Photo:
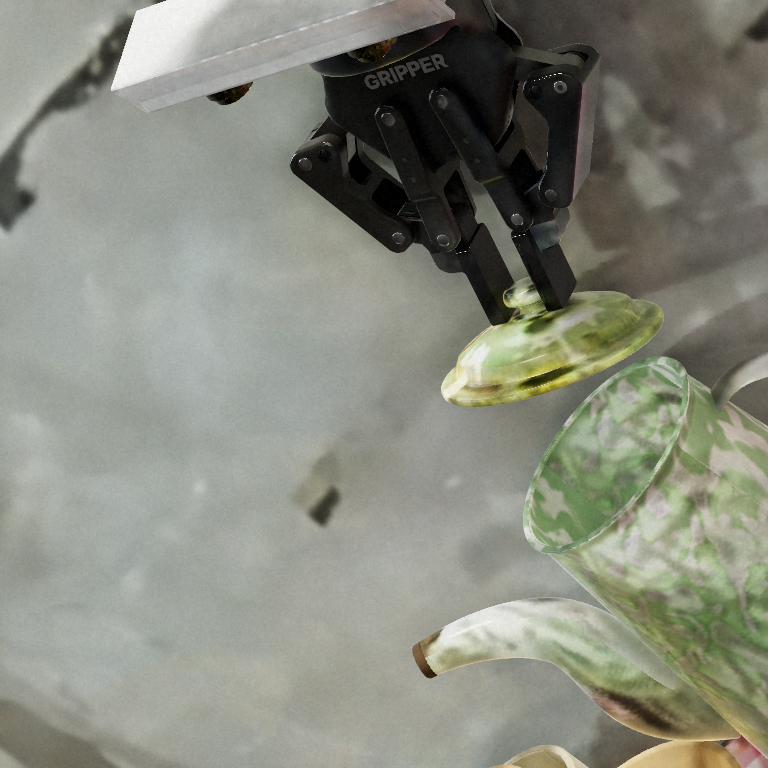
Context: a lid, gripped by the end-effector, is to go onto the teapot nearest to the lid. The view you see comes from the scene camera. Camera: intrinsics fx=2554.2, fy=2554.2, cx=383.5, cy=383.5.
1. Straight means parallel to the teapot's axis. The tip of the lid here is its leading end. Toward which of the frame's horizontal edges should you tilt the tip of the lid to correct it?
Toward the top edge

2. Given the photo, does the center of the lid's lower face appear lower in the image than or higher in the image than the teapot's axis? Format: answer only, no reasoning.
higher

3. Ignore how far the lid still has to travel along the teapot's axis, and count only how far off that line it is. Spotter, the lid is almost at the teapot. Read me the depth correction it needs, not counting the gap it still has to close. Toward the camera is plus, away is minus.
+18.7 mm

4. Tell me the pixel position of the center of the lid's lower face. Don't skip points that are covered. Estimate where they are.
(553, 356)

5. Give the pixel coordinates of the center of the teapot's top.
(603, 452)

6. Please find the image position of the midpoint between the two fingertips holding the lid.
(534, 305)

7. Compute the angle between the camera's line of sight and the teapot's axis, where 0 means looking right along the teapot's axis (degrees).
65

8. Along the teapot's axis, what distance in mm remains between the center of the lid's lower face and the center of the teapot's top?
35.5 mm

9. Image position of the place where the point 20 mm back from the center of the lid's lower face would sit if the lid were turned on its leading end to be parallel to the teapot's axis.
(517, 328)

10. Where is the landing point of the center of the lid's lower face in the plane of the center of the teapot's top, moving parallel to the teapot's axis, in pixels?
(615, 405)
